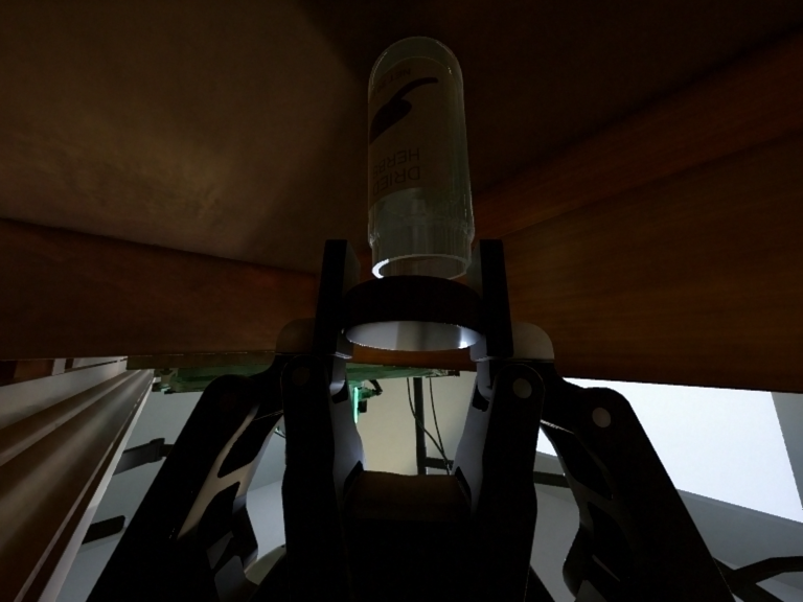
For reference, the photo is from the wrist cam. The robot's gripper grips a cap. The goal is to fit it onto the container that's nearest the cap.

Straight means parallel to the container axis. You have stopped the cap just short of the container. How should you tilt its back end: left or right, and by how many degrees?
Right, 2.8°

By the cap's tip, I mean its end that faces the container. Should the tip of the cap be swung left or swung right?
It should be swung left.

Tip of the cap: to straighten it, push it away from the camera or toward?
Toward

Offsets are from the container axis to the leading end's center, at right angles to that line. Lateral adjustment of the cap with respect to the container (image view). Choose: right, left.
Right

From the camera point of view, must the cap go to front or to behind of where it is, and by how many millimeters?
To behind, 12.3 mm

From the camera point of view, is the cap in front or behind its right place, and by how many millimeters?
In front, 12.3 mm
